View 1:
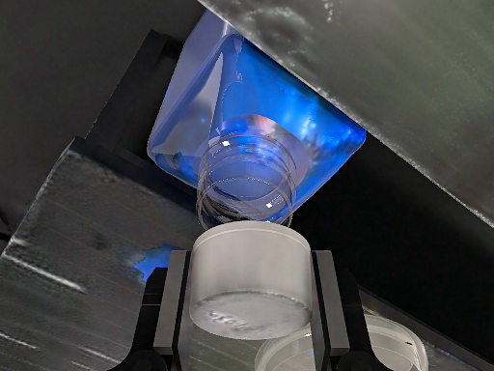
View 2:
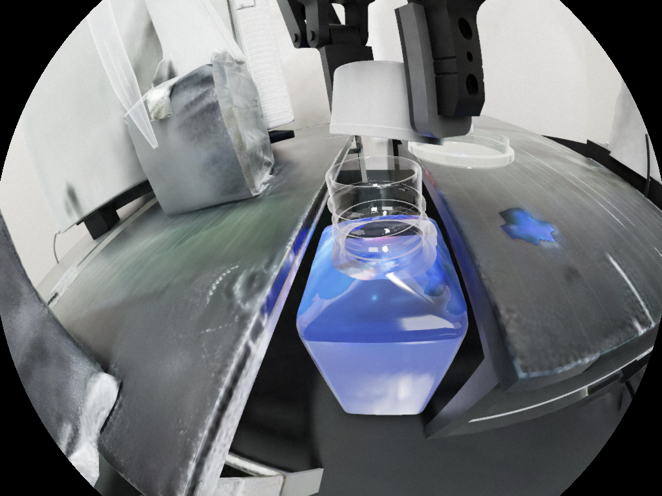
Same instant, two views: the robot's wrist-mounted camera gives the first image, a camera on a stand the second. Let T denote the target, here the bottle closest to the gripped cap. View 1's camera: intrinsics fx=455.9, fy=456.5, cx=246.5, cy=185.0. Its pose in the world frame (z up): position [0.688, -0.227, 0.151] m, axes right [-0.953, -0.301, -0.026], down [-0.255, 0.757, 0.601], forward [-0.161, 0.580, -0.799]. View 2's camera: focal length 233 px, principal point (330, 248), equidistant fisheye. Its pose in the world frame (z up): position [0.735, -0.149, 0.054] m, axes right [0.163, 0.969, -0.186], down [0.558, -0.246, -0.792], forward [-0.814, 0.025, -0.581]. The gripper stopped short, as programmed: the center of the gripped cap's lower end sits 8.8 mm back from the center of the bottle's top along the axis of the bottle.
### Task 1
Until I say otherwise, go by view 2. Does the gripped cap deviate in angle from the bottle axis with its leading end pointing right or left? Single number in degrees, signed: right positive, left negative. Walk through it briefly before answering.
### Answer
Leading end at (386, 137)
20 mm back along its center line: (390, 84)
If it were straight, that would be at (379, 83)
The difference has a component of 11.2 px right
At about 2.88 px/mm, that's 11.2 / 2.88 = 3.9 mm
Its tail end leans asin(3.9 / 20) = 11° that way, so its leading end points left
Answer: -11
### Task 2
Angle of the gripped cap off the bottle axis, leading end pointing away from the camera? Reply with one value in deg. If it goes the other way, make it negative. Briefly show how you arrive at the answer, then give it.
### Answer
If it were straight, the gripped cap would be seen about 79° from end-on
It's seen about 89° from end-on
Its tail end leans 89 - 79 = 10° away from the camera, so its leading end points towards the camera
Answer: -10
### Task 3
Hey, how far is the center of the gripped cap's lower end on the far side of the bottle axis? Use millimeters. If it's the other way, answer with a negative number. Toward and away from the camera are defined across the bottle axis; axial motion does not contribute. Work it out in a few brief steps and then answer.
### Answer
View 2: leading end at (386, 137), bottle at (372, 167)
View 1: leading end at (251, 253), bottle at (243, 215)
Let g be the gap along the axis, d the offset away from view 2's camera, and s the offset to the right in view 2
s ≈ 6.1 mm
In view 2 it looks 10.7 mm out along the axis: 0.95 g + 0.3 d - 0.01 s = 10.7
In view 1 it looks 3.2 mm across the axis (right is positive): 0.83 d - 0.56 s = 3.2
Solving: g = 8.8 mm, d = 8.0 mm
Answer: 8.0
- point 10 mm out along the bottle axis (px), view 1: (243, 235)
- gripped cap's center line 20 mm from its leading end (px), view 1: (250, 308)
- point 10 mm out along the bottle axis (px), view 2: (369, 139)
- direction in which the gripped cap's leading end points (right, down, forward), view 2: [-0.03, 0.87, 0.49]
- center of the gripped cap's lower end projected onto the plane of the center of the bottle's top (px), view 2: (389, 159)
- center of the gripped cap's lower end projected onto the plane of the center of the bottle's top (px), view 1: (251, 235)
